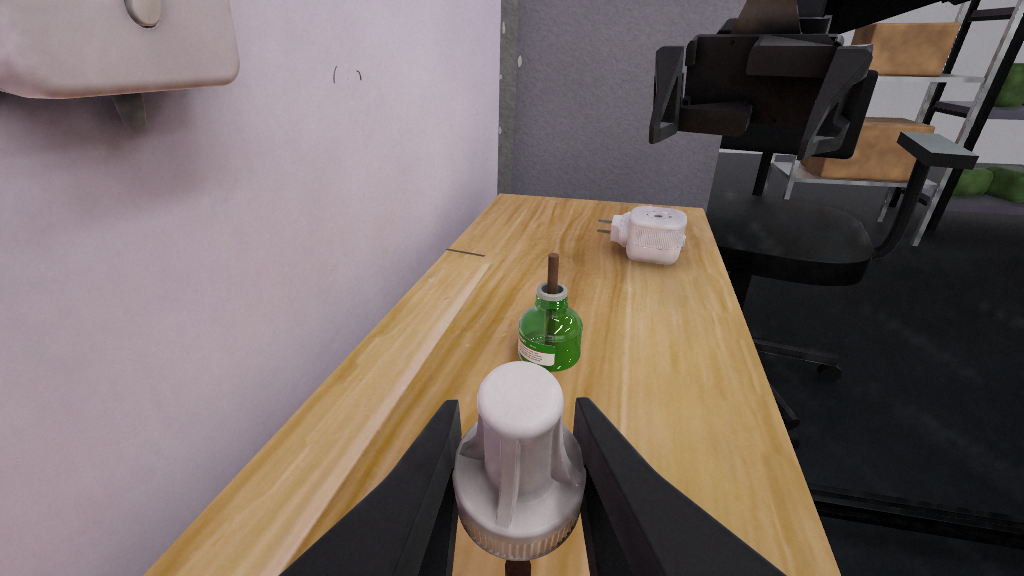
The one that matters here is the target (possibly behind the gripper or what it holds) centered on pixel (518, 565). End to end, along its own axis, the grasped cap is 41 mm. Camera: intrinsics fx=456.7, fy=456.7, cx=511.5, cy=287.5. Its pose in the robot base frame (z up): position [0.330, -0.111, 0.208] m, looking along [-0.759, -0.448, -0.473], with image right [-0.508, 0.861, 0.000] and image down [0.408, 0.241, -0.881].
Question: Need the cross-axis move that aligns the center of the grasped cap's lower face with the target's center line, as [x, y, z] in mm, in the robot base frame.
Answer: [-1.5, -0.8, 0.0]

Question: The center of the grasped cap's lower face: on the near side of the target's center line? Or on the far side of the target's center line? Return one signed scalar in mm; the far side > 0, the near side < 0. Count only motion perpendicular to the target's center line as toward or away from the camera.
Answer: -1.7

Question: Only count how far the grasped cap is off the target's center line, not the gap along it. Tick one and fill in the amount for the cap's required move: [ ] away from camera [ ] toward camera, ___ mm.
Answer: Away from camera, 1.7 mm

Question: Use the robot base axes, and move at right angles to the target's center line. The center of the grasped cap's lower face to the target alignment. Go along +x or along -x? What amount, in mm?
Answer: 1.5 mm -x

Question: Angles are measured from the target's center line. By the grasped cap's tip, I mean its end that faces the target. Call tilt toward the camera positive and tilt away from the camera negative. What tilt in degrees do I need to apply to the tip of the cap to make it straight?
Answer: +16°

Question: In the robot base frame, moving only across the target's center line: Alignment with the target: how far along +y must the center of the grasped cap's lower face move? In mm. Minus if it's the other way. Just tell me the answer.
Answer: -0.8

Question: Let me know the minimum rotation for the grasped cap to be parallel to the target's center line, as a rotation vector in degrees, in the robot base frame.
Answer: [8, -14, 0]

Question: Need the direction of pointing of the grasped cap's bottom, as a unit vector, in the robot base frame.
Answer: [-0.24, -0.14, -0.96]
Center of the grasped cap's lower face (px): (518, 490)
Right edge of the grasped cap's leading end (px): (581, 492)
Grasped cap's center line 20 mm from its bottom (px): (519, 450)
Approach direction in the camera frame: [0.00, 0.88, 0.47]
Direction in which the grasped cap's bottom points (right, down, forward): [0.00, 0.72, 0.69]

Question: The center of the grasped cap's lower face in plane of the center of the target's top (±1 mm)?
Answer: No
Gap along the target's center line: 32.4 mm
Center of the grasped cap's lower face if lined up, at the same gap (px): (519, 484)
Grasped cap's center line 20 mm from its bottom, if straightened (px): (519, 428)
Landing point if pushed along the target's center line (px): (517, 571)
